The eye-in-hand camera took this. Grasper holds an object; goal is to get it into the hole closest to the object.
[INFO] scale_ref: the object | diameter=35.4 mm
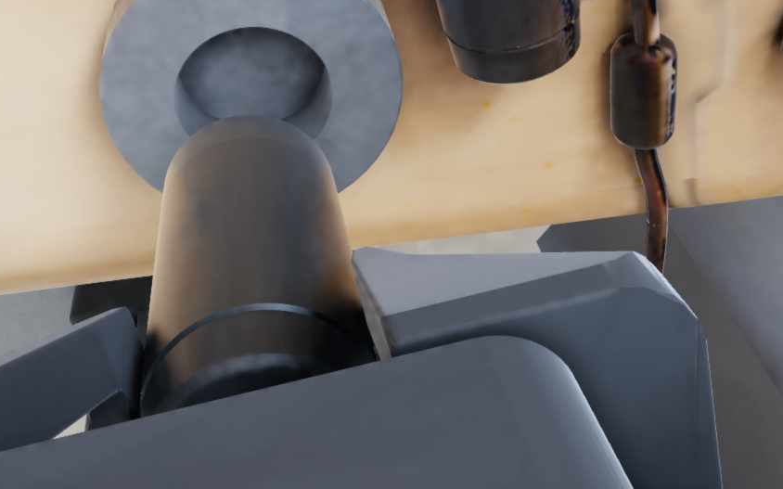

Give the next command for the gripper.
Tilt the object's rear end 13° to the far side, pivoting on its leading end. Move the object 2.3 mm right. Then push it straight in.
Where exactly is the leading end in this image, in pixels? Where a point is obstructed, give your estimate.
(250, 194)
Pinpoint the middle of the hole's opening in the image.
(254, 99)
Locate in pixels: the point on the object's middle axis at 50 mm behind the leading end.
(258, 316)
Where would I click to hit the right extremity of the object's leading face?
(334, 189)
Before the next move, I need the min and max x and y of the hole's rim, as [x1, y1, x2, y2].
[174, 27, 332, 164]
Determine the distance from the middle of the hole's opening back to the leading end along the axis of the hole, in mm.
38.6 mm
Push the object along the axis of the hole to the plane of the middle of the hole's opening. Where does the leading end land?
(244, 100)
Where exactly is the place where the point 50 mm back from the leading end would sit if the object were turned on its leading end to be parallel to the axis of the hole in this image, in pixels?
(260, 371)
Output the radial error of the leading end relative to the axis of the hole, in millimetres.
2.3 mm
